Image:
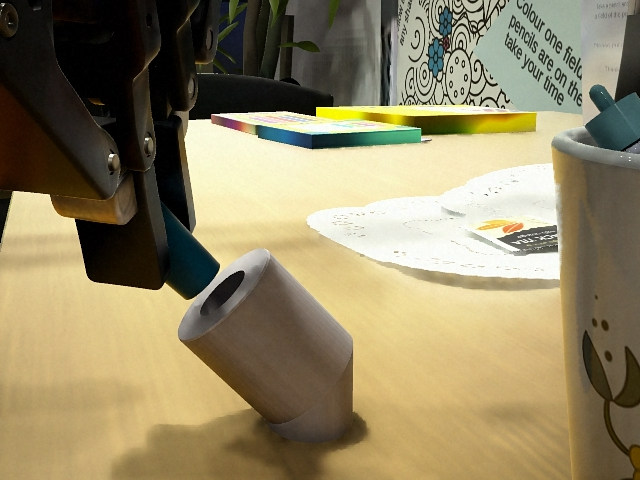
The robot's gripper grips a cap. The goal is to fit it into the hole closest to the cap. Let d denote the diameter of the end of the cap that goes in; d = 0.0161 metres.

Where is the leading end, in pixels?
(203, 282)
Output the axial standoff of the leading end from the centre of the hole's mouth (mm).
5.7
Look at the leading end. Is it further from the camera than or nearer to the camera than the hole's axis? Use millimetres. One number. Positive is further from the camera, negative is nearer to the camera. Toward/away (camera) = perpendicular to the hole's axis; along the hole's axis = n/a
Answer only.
1.3
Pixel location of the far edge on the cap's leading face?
(199, 278)
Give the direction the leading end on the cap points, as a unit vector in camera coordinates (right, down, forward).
[0.67, 0.68, 0.30]
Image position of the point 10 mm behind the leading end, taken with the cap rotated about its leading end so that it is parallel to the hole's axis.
(178, 257)
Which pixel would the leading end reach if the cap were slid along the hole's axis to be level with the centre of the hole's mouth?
(217, 295)
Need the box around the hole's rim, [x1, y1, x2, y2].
[200, 270, 244, 315]
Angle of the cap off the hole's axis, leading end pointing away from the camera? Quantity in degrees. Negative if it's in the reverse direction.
-1
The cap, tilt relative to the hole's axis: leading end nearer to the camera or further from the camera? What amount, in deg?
1° nearer
